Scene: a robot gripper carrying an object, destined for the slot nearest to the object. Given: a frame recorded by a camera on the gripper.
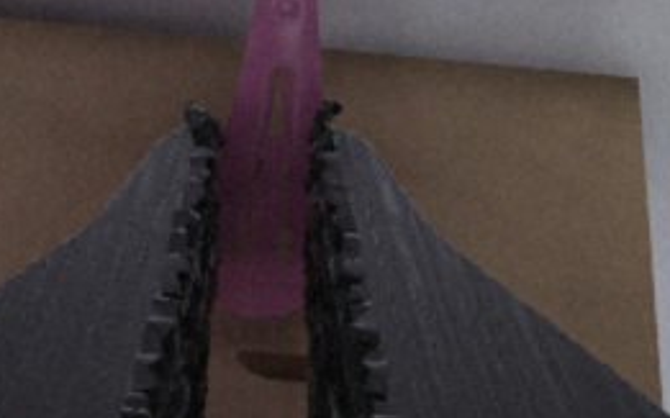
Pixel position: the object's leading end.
(256, 316)
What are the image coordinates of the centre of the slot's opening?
(298, 368)
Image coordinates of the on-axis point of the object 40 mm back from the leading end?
(285, 29)
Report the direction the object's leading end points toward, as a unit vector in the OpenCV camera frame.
[-0.09, 0.73, 0.68]
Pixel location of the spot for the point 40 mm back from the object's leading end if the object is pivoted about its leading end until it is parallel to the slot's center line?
(313, 150)
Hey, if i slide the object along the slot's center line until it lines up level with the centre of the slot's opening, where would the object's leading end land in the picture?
(250, 336)
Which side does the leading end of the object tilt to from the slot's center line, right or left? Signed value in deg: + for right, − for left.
10
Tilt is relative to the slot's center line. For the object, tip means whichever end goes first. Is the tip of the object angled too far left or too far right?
Too far right
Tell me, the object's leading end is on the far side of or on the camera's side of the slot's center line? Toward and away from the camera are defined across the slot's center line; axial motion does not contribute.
far side
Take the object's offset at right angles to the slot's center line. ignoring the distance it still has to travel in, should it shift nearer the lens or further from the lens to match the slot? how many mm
nearer the lens, 1.5 mm
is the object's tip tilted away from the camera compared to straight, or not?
no
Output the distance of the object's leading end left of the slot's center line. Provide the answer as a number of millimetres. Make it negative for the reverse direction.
6.2
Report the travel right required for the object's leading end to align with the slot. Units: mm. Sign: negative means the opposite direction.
6.2
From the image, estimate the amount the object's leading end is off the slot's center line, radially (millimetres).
6.4 mm
